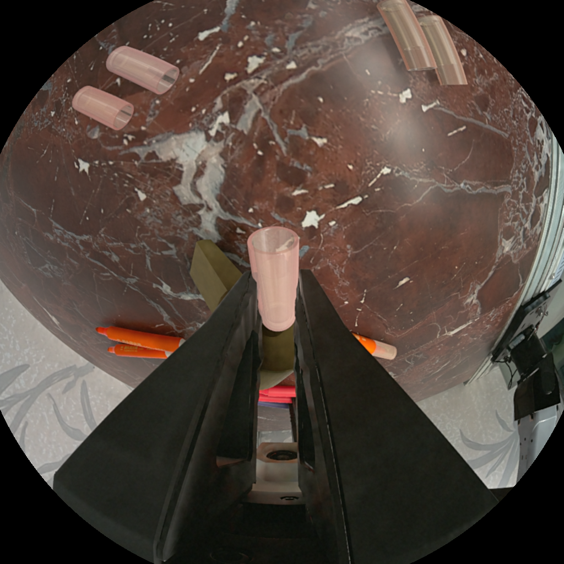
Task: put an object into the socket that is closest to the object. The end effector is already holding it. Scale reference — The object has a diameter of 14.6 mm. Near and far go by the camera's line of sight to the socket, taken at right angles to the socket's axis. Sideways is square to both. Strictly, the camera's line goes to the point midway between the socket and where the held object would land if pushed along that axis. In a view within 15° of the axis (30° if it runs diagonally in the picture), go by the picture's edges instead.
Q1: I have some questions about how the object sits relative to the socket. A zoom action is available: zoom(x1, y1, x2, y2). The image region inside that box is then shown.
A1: zoom(230, 190, 430, 390)
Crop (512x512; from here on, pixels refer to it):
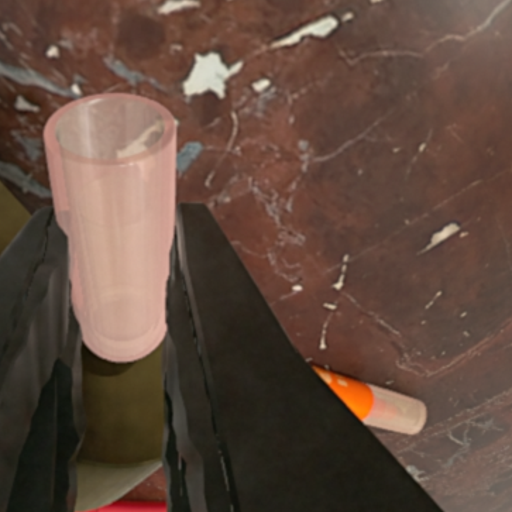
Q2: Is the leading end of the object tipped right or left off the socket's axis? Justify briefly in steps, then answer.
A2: Leading end at [123, 322]
30 mm back along its center line: [112, 167]
If it were straight, that would be at [225, 179]
The difference has a component of 97.5 px left
At about 8.54 px/mm, that's 97.5 / 8.54 = 11.4 mm
Its tail end leans asin(11.4 / 30) = 22° that way, so its leading end points right
Answer: right
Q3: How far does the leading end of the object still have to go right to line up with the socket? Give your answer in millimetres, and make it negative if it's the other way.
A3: -1.8
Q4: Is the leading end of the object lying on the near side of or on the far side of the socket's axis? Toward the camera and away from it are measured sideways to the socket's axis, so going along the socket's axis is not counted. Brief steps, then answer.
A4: Leading end at [123, 322], socket at [98, 337]
Gap along the axis ≈ 9.5 mm
Pushed straight in, it lands at [99, 354]
Its miss has a component of 13.4 px to the near side
Scale that way ≈ 4.49 px/mm
Offset = 13.4 / 4.49 = 3.0 mm
Answer: near side
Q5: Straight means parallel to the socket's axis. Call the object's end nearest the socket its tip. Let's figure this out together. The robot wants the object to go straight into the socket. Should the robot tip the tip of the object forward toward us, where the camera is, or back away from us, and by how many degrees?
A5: Forward toward us, 15 degrees.
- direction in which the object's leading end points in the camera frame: [0.03, 0.70, 0.71]
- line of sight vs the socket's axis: 41°
